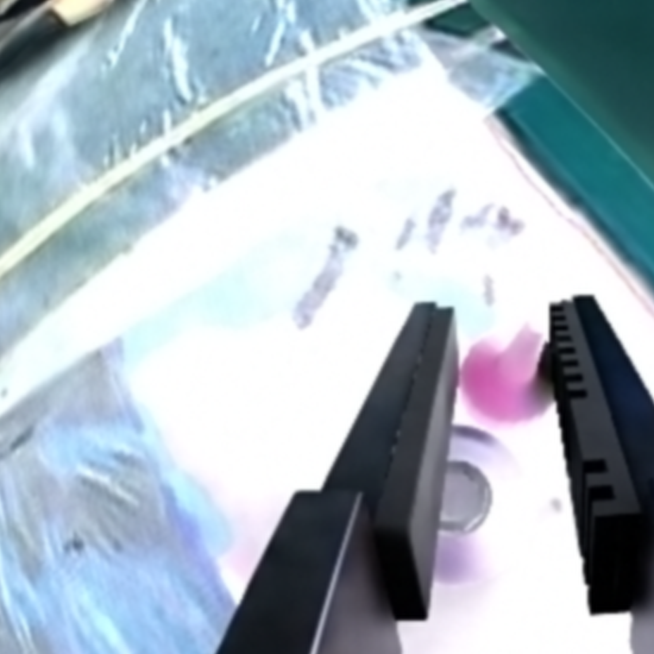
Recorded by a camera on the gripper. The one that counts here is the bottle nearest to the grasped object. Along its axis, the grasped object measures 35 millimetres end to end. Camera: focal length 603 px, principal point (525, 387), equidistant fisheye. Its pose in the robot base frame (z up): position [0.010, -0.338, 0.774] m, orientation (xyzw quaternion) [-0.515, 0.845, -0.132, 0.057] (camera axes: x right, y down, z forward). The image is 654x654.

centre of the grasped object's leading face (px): (504, 388)
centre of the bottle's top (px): (450, 495)
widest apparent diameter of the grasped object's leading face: 95 px
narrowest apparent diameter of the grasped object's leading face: 91 px
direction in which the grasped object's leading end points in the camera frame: [-0.14, 0.23, 0.96]
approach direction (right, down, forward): [-0.04, 0.28, 0.96]
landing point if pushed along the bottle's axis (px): (504, 392)
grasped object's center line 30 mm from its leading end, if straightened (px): (505, 321)
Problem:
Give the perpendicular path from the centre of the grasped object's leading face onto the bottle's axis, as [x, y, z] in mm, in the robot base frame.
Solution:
[-12.1, 16.7, 0.0]
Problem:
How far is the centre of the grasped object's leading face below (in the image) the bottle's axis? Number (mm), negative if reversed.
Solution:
-18.4
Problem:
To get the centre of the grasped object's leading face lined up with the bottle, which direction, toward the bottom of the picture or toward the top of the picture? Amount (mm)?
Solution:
down, 18.4 mm
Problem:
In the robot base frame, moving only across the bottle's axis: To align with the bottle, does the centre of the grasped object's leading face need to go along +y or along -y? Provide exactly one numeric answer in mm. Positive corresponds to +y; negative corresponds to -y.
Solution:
+16.7
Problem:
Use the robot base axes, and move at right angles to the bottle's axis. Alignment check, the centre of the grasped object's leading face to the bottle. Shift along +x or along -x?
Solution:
-x
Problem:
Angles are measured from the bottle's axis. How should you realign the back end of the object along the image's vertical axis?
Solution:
Tilt it up
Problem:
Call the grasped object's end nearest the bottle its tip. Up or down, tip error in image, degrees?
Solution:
Up 3.1°
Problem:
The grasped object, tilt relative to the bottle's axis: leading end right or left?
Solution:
left
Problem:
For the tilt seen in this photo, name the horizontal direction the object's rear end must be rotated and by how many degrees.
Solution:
Left, 5.5°
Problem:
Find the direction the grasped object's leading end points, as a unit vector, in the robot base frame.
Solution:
[0.09, 0.06, -0.99]
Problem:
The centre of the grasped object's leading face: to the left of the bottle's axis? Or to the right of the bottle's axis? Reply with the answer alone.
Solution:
right
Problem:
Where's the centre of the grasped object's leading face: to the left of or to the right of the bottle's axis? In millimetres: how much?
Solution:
right, 9.1 mm
